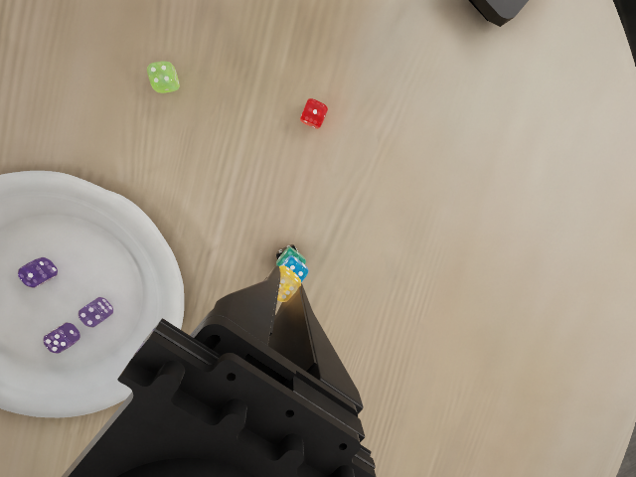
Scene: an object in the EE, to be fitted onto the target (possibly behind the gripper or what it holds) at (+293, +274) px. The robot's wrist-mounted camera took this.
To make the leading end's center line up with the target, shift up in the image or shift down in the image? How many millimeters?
0.1 mm up
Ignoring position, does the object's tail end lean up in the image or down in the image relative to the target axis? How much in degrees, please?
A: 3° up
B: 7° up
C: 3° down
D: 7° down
D
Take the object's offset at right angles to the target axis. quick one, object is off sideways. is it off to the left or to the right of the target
to the left
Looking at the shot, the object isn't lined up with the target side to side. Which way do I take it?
Right
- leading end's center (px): (283, 278)
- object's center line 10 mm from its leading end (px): (283, 286)
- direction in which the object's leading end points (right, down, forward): [-0.09, -0.27, 0.96]
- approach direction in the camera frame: [-0.12, -0.15, 0.98]
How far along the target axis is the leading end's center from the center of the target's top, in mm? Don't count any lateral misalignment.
Hard to tell from nearly end-on: roughly 0 to 15 mm. A look from the side would help.
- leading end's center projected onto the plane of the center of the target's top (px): (283, 275)
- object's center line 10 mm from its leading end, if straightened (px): (283, 283)
